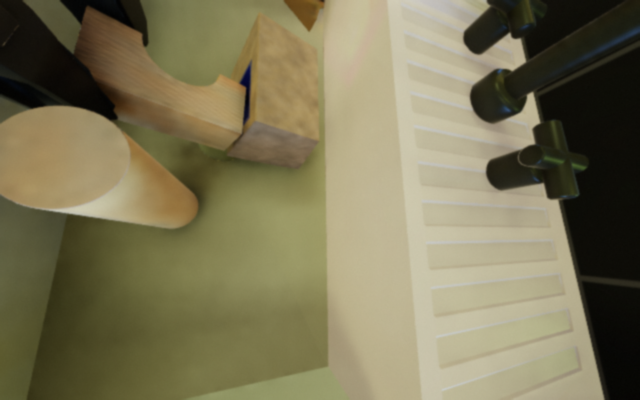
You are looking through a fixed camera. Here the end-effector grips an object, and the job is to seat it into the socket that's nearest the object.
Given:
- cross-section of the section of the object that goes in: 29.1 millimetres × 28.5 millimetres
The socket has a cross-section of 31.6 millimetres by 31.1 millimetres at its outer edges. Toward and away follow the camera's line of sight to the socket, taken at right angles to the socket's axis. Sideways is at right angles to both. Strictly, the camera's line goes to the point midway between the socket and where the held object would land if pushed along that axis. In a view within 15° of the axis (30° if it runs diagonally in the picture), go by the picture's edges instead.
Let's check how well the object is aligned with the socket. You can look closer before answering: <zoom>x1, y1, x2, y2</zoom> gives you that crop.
<zoom>40, 0, 330, 290</zoom>
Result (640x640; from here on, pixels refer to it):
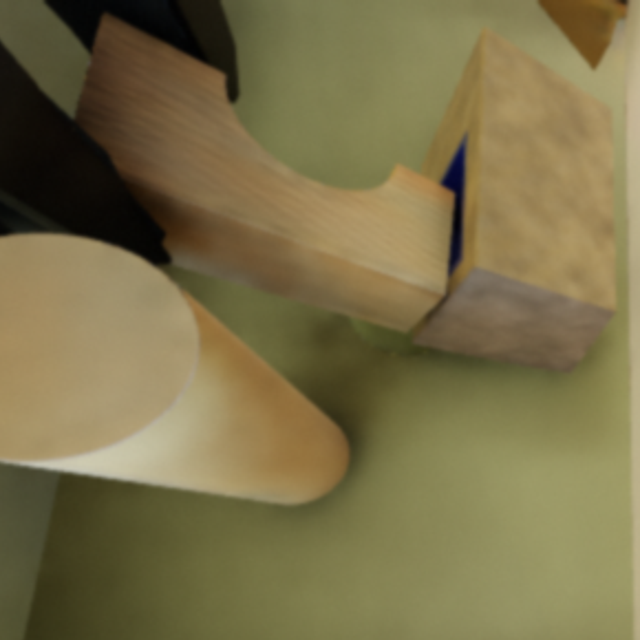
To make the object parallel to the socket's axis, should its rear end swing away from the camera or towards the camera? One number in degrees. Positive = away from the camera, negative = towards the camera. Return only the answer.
2
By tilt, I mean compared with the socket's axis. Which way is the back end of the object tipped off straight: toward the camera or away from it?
The back end is tipped toward the camera.
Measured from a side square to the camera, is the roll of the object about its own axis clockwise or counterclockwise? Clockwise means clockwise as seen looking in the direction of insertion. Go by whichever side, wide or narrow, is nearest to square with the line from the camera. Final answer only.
counterclockwise
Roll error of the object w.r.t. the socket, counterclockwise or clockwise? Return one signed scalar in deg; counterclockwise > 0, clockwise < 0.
1
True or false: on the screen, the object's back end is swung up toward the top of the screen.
True
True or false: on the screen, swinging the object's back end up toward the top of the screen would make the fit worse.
True
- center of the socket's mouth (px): (442, 229)
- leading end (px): (429, 267)
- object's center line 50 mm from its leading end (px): (177, 169)
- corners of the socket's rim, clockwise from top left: (464, 140), (460, 256), (424, 304), (429, 207)
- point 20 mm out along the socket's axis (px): (359, 199)
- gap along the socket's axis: 1.9 mm
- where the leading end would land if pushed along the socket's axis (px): (437, 269)
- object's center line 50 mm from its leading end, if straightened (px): (177, 191)
